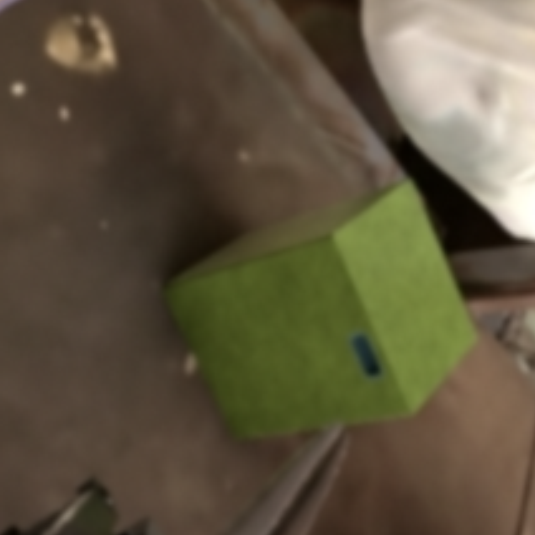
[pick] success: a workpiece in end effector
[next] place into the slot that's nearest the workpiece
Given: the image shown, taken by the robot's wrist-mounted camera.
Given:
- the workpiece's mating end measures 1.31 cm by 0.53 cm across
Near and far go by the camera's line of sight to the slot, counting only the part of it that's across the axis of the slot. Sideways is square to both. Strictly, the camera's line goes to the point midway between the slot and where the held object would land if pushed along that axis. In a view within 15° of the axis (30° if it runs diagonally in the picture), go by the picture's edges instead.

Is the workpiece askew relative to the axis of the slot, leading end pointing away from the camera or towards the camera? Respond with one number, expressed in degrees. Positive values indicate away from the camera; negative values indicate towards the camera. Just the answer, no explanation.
14

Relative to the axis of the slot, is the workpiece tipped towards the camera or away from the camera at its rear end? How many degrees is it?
14 degrees towards

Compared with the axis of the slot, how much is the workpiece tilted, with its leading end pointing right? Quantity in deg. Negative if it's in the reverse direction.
-4

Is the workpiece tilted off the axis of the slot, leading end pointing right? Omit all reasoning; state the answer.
no

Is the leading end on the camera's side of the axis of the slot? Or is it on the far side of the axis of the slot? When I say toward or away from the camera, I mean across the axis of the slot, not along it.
far side

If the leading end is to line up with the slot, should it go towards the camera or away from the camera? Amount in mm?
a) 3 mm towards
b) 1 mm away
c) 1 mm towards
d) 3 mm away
a

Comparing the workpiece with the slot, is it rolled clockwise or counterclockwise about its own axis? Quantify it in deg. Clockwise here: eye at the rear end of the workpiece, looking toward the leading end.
9 degrees counterclockwise

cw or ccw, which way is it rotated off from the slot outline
ccw
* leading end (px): (341, 429)
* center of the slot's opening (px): (366, 355)
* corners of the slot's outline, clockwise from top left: (349, 337), (365, 333), (383, 374), (367, 377)
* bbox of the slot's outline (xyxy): [349, 333, 383, 377]
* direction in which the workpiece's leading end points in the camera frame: [0.32, -0.27, 0.91]
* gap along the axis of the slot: 27 mm
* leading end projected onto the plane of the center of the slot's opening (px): (384, 384)
